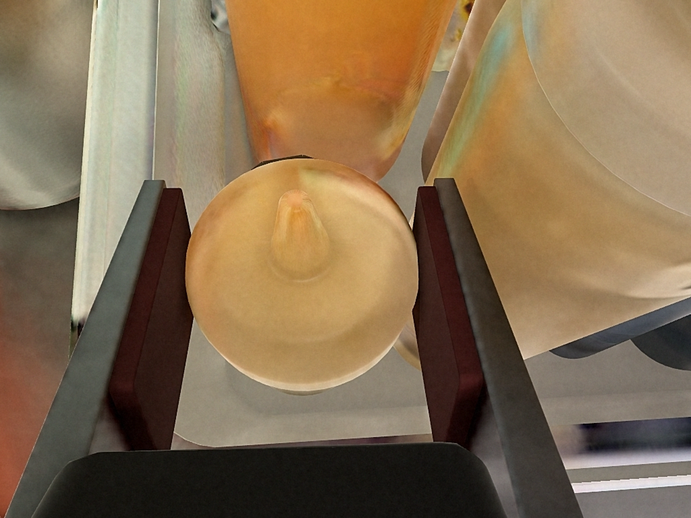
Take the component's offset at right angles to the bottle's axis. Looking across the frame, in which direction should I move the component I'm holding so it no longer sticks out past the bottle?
To the left.
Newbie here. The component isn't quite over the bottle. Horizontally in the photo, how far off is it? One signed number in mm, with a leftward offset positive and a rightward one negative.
-1 mm
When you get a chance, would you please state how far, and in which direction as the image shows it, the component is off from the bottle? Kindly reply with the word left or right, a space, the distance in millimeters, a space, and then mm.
right 1 mm
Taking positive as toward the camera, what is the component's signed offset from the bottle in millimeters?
+16 mm
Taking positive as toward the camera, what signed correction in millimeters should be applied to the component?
-16 mm
